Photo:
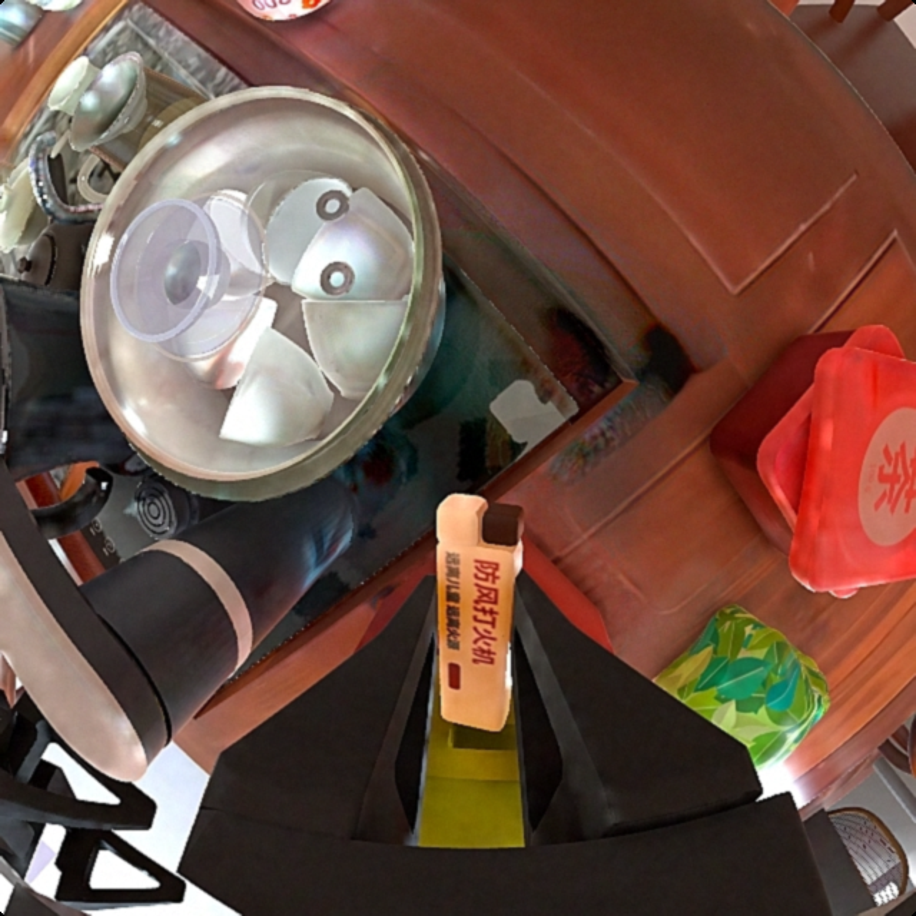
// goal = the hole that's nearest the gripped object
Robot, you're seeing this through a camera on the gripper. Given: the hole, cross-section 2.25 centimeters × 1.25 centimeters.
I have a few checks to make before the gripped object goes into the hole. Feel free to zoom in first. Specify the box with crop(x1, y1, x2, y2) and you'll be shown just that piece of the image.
crop(310, 490, 640, 820)
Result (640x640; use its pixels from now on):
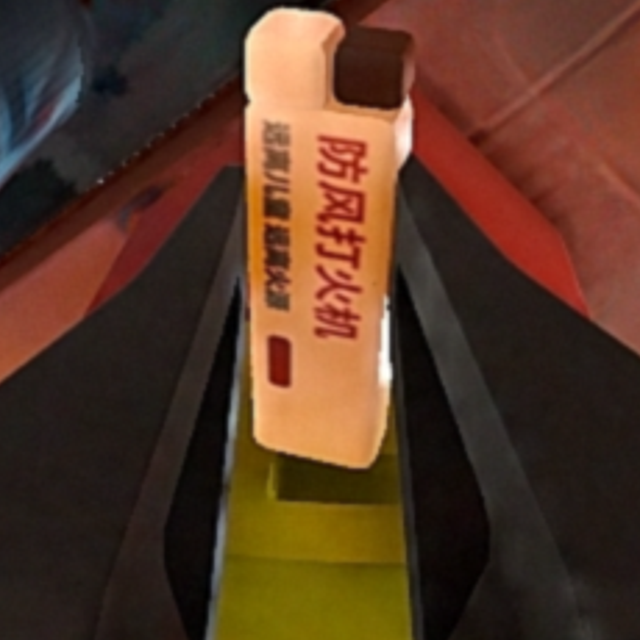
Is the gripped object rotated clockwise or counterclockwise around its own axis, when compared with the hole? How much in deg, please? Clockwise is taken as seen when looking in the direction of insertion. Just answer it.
12.4 deg clockwise
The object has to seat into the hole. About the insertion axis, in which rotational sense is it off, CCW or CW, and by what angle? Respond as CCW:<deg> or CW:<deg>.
CW:12.4
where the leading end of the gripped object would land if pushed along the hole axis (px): [319, 476]
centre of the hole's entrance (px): [337, 477]
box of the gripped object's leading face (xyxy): [253, 408, 384, 475]
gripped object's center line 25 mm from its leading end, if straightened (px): [319, 321]
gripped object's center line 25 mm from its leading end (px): [323, 330]
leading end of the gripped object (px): [319, 441]
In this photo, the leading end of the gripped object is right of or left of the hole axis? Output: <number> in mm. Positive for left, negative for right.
3
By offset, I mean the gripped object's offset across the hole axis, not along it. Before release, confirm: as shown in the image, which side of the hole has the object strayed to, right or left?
Left
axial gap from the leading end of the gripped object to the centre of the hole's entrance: 9 mm
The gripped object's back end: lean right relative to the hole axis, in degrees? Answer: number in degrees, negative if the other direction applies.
1.3
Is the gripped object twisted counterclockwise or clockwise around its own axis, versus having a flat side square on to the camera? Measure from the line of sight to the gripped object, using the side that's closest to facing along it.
clockwise
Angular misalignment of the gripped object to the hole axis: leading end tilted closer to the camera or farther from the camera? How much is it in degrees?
5.0 deg farther
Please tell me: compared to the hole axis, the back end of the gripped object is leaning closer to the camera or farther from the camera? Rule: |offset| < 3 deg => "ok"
closer
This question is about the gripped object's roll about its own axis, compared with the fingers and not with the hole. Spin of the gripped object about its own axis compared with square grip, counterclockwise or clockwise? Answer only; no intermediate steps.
clockwise
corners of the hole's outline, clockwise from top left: [274, 449], [406, 453], [406, 505], [264, 499]
